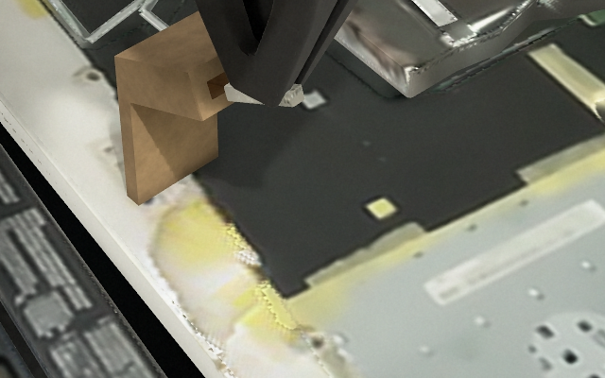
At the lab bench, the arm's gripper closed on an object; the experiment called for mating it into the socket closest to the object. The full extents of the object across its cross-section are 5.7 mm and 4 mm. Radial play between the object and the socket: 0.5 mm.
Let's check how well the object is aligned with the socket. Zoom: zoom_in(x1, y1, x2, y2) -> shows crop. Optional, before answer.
zoom_in(160, 10, 310, 160)
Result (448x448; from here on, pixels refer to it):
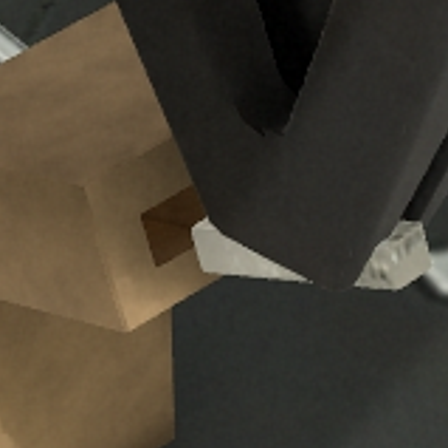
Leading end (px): [215, 235]
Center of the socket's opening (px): [178, 224]
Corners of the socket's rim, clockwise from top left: [139, 214], [200, 179], [216, 233], [156, 269]
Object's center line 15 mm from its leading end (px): [350, 250]
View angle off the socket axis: 38°
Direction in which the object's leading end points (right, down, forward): [-0.76, -0.12, 0.64]
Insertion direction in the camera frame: [-0.65, -0.19, 0.74]
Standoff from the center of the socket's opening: 4.9 mm
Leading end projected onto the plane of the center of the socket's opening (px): [179, 227]

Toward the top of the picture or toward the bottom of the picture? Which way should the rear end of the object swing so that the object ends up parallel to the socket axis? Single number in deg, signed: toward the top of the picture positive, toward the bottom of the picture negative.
-5

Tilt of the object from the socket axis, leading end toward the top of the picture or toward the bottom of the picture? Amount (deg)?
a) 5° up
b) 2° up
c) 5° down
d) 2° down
c

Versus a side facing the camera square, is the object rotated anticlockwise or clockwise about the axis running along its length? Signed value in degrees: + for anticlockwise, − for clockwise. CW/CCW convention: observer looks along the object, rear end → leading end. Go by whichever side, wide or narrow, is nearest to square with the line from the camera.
30

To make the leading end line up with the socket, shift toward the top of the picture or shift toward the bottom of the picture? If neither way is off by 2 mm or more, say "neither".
neither

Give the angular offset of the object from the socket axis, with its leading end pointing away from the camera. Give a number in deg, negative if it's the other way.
-8

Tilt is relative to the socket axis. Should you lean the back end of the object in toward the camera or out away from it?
toward
